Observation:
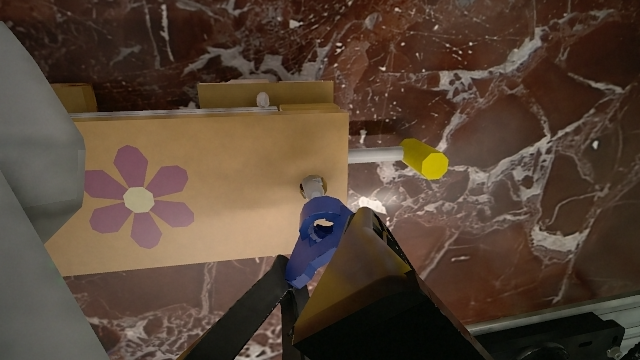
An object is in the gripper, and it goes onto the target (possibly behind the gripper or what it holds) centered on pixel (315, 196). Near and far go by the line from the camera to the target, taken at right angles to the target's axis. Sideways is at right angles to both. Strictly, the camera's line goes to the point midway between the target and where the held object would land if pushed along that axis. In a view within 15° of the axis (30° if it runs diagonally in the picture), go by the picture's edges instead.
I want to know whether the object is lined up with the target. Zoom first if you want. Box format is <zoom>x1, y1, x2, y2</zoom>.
<zoom>270, 170, 370, 270</zoom>
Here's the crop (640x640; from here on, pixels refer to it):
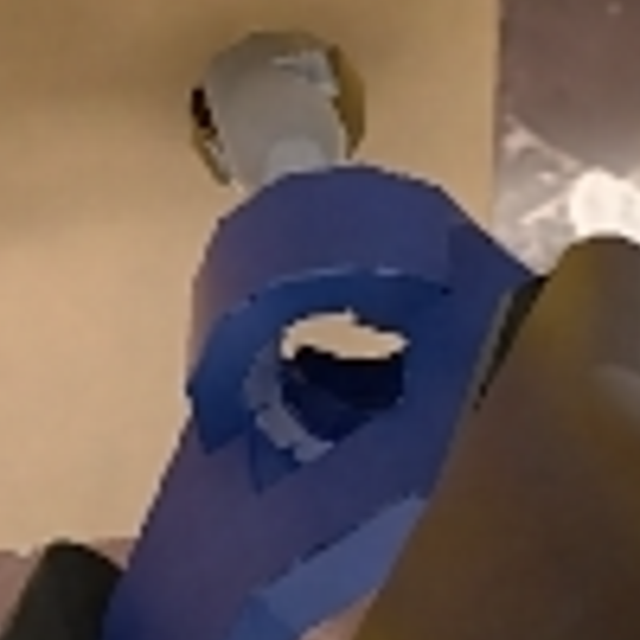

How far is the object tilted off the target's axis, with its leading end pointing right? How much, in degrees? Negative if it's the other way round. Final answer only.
12

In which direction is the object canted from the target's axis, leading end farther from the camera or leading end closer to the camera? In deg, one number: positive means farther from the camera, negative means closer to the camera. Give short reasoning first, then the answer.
Leading end at x=347, y=287
30 mm back along its center line: x=357, y=597
If it were straight, that would be at x=439, y=515
The difference has a component of 53.1 px farther from the camera
At about 14.65 px/mm, that's 53.1 / 14.65 = 3.6 mm
Its tail end leans asin(3.6 / 30) = 7° that way, so its leading end points closer to the camera
Final answer: -7

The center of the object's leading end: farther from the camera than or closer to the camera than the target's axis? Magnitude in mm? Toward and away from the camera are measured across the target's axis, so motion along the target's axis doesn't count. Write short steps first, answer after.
Leading end at x=347, y=287, target at x=294, y=168
Gap along the axis ≈ 11.9 mm
Pushed straight on, it lands at x=319, y=219
Its miss has a component of 57.4 px farther from the camera
Scale that way ≈ 12.09 px/mm
Offset = 57.4 / 12.09 = 4.7 mm
Final answer: Farther, 4.7 mm
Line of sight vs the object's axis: 37°
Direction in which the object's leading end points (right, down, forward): [-0.01, -0.51, 0.86]
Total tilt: 14°
